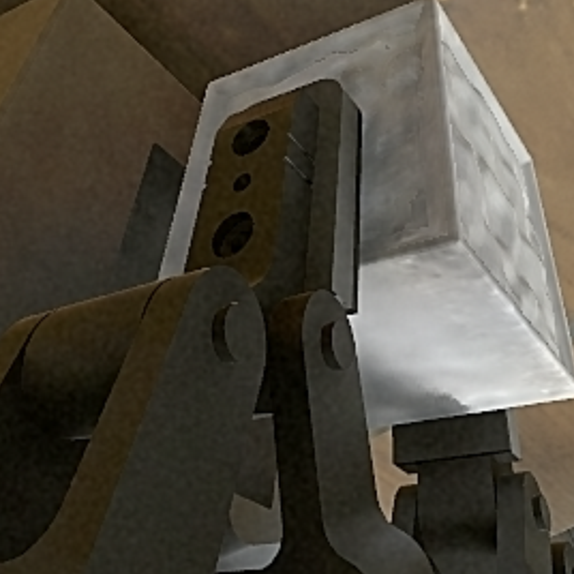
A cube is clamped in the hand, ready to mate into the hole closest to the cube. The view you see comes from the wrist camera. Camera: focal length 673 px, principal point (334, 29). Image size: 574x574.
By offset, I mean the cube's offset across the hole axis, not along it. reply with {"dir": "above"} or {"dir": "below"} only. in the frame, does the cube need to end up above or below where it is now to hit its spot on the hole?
{"dir": "below"}
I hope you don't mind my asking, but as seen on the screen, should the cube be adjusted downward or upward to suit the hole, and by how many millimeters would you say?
Downward, 9.9 mm
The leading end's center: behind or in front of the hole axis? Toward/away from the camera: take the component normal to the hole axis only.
Behind
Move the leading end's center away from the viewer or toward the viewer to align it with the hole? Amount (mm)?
3.8 mm toward
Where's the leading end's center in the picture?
(262, 254)
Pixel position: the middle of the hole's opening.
(211, 320)
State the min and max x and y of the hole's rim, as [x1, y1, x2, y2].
[65, 140, 297, 510]
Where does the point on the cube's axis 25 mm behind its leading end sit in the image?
(371, 225)
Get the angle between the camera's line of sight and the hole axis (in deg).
52
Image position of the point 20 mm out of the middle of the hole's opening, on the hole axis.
(294, 301)
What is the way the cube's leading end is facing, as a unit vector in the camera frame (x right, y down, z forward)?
[-0.86, 0.34, 0.37]
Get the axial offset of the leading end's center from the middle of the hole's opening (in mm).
12.3
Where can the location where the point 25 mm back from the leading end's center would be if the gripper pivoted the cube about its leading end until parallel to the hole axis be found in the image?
(370, 226)
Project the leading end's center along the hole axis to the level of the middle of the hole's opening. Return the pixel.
(214, 267)
